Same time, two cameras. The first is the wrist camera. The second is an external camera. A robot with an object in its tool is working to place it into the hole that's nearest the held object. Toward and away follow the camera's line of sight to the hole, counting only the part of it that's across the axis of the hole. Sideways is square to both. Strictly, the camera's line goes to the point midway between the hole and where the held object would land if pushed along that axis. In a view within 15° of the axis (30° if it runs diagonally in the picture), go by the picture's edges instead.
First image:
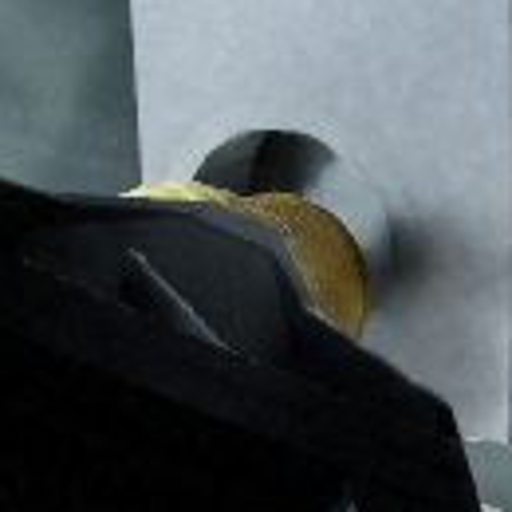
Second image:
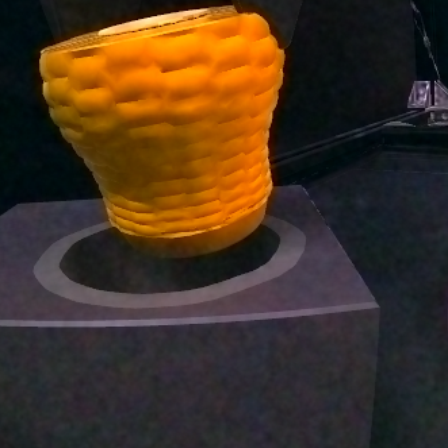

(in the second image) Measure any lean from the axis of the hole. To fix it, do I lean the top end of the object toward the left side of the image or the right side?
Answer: Right side
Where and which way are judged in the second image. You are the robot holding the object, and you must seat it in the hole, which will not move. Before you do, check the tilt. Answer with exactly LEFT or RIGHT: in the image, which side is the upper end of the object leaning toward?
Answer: LEFT
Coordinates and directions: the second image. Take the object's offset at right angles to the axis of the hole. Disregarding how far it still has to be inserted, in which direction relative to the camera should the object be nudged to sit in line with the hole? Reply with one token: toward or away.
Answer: toward
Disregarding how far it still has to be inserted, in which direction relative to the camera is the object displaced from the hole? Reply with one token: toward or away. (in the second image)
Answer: away
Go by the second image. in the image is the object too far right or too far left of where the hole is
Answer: too far right
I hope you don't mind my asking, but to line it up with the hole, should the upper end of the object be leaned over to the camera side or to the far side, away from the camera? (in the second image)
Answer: Far side
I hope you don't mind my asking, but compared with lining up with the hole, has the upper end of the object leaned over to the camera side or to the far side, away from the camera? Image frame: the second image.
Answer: Camera side
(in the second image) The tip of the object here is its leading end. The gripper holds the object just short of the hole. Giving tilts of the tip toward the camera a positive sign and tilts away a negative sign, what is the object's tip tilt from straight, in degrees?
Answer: -10°
